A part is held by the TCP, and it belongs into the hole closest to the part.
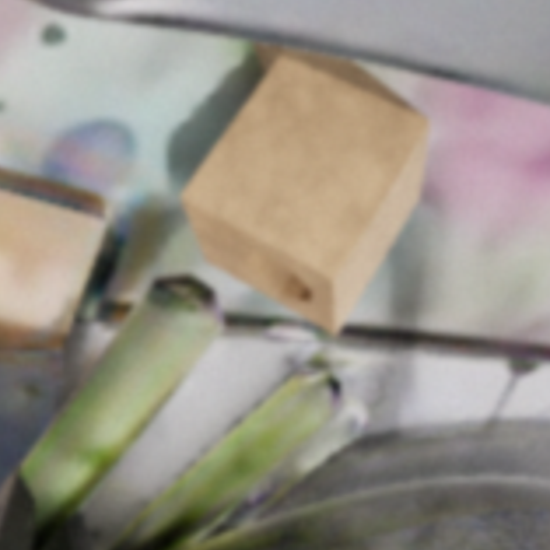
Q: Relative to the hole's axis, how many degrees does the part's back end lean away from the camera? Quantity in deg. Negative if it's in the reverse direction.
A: +14.6
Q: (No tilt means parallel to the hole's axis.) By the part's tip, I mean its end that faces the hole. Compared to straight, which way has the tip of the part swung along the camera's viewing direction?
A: Toward the camera
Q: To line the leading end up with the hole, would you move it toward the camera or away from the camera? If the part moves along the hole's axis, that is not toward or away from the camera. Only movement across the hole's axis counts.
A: away
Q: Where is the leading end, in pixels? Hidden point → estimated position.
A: [203, 282]
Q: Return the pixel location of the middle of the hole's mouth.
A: [276, 276]
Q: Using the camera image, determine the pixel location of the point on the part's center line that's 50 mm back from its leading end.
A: [51, 491]
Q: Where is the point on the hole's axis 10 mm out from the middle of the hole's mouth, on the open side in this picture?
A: [249, 317]
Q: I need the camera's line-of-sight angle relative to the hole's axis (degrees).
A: 72.6 degrees
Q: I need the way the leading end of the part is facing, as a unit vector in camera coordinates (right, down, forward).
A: [0.57, -0.81, -0.14]
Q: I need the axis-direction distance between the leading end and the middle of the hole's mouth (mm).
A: 11.8 mm
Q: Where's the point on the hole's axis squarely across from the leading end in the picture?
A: [244, 324]
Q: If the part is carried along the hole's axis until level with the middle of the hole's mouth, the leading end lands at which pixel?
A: [238, 232]
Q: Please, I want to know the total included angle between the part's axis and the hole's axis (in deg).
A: 14.7 degrees
